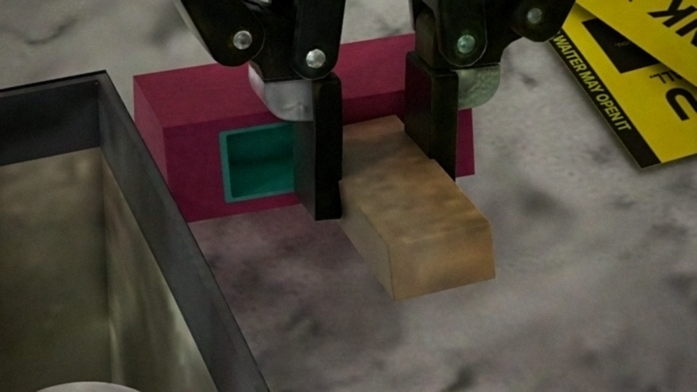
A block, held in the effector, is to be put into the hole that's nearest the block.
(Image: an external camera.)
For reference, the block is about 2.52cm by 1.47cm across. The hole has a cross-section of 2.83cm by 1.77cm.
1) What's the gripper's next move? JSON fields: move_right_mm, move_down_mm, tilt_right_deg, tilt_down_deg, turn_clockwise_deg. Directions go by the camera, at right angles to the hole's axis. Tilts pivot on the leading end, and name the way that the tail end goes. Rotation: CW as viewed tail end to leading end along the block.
{"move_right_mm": -19.1, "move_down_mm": 0.7, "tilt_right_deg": 0, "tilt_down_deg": -1, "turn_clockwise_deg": 3}

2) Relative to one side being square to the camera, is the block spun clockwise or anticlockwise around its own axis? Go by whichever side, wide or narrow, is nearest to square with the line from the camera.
Clockwise

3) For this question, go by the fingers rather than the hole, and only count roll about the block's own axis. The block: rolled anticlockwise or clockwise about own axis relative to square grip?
Anticlockwise
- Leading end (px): (352, 149)
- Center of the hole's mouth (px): (281, 158)
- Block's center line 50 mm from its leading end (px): (410, 221)
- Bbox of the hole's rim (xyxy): [225, 118, 336, 198]
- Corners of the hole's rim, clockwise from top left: (225, 135), (331, 118), (336, 180), (231, 198)
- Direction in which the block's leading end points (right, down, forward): [-0.27, -0.37, 0.89]

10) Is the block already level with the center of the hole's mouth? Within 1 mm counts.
Yes
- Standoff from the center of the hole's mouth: 1 mm
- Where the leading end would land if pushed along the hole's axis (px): (352, 148)
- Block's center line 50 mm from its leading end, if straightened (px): (408, 219)
